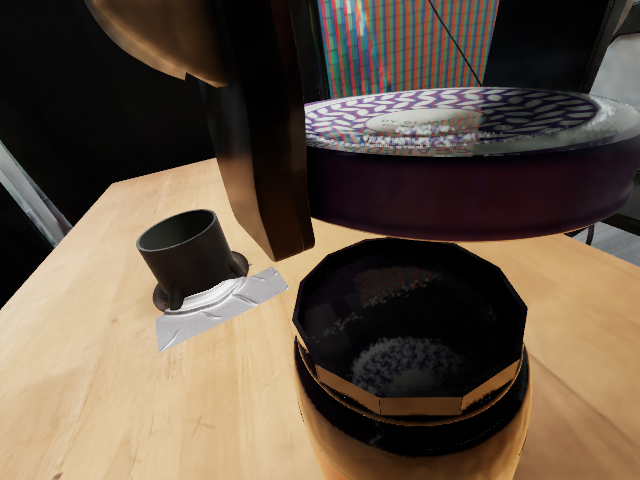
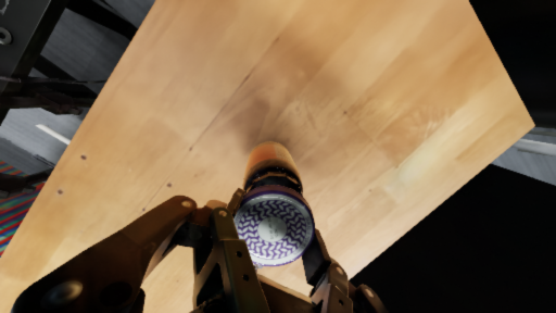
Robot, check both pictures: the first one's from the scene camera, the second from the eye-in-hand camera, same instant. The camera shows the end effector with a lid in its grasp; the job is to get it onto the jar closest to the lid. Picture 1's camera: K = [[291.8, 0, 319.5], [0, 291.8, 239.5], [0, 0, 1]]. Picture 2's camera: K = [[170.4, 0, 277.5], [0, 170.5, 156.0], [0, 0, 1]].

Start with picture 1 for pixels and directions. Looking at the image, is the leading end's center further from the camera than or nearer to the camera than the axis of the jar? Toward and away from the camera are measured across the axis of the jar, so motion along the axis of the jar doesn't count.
Further
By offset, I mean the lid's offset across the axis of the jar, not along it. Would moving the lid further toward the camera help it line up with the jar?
Yes
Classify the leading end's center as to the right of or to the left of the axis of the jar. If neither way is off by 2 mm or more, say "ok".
Right
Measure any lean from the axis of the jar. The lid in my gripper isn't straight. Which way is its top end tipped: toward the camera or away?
Away from the camera.
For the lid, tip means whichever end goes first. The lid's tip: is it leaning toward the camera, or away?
toward
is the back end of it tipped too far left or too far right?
right
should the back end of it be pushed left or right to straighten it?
left
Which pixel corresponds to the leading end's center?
[417, 160]
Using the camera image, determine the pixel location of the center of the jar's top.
[398, 293]
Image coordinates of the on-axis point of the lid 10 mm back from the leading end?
[423, 110]
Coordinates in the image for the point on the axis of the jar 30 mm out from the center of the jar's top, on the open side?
[395, 194]
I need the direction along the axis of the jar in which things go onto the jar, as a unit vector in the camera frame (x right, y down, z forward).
[0.16, 0.84, 0.52]
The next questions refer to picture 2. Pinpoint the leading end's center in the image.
[272, 223]
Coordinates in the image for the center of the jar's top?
[274, 202]
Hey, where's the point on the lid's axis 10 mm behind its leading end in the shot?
[272, 231]
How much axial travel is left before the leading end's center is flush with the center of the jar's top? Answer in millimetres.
36.3 mm
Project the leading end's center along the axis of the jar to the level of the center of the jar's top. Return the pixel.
[270, 199]
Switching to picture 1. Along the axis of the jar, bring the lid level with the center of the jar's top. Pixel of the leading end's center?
[416, 286]
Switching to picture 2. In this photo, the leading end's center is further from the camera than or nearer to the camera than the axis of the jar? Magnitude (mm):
Nearer, 4.2 mm
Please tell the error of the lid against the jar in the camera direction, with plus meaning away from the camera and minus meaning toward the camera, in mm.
-4.2 mm
